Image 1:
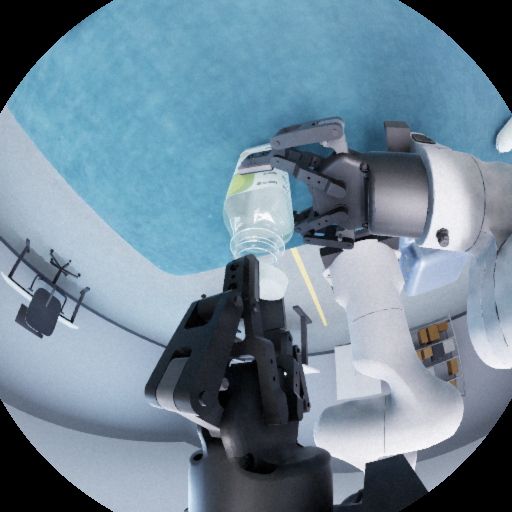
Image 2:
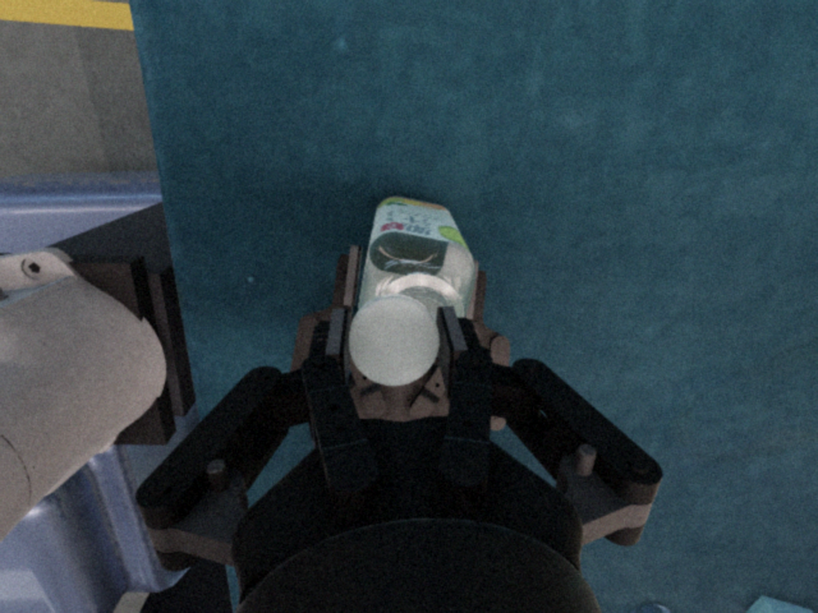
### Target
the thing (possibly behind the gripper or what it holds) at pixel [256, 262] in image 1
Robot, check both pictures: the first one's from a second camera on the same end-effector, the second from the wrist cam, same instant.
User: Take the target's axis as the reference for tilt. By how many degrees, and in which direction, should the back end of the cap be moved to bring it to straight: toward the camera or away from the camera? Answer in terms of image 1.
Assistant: 5°, toward the camera

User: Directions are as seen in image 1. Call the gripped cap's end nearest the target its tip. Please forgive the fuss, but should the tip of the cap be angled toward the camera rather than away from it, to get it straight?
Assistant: No

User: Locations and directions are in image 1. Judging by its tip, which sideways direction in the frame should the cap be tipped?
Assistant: Left

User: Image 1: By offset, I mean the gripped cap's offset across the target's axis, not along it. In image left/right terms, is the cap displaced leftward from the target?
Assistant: No

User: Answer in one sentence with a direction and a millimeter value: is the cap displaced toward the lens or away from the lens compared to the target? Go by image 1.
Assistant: It is displaced 9.8 mm away from the lens.

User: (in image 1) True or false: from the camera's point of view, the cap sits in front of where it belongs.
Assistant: False
